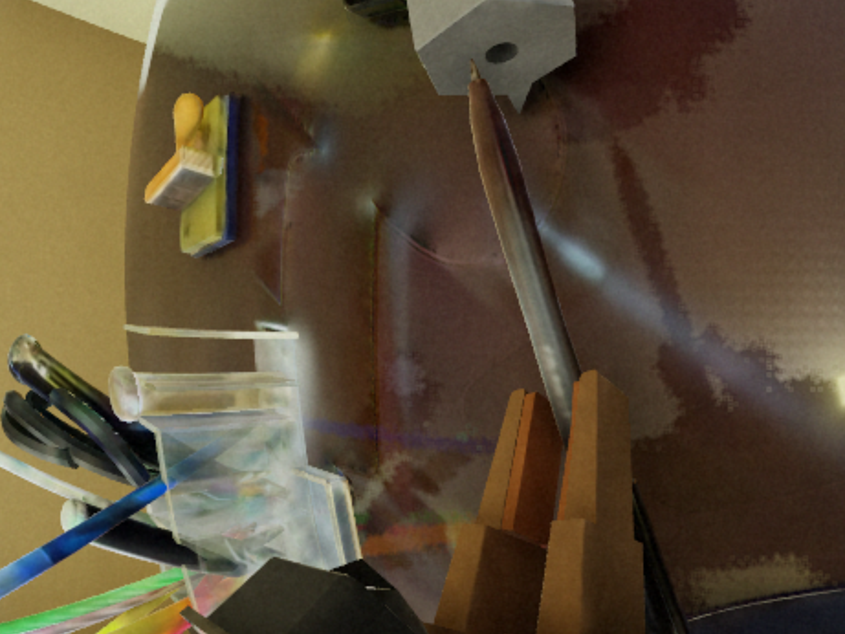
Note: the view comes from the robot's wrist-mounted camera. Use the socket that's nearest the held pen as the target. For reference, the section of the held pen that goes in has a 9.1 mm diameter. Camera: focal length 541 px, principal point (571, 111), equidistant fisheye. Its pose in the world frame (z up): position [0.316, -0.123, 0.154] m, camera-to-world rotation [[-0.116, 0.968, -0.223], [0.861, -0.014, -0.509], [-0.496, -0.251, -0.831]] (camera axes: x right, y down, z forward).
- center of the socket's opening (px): (501, 53)
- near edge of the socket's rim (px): (499, 43)
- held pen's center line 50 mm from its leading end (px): (516, 225)
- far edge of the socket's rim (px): (503, 62)
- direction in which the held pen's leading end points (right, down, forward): [-0.30, -0.86, 0.41]
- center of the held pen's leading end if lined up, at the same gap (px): (503, 59)
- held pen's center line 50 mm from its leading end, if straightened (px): (515, 224)
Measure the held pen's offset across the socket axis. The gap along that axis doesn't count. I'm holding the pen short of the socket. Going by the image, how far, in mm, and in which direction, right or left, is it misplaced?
9.0 mm, left
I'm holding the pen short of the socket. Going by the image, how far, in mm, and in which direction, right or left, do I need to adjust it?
9.0 mm, right
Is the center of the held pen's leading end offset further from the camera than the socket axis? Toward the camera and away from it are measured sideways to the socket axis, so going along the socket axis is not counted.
no
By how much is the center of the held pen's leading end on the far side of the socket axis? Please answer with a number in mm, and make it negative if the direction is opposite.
-4.4
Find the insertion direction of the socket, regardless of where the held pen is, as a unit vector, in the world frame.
[-0.89, -0.46, 0.00]
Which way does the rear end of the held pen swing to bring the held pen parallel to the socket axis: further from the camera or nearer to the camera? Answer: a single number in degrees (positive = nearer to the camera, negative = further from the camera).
1
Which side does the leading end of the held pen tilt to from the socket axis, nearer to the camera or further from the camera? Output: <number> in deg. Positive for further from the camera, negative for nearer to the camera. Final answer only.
-1
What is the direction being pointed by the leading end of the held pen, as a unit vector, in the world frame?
[-0.89, -0.46, 0.02]
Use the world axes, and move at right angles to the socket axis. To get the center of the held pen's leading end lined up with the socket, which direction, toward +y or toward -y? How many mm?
+y, 4.9 mm
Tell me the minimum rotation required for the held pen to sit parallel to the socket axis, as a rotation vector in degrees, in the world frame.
[1, -1, 0]
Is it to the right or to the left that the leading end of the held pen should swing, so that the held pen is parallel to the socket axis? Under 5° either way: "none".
none
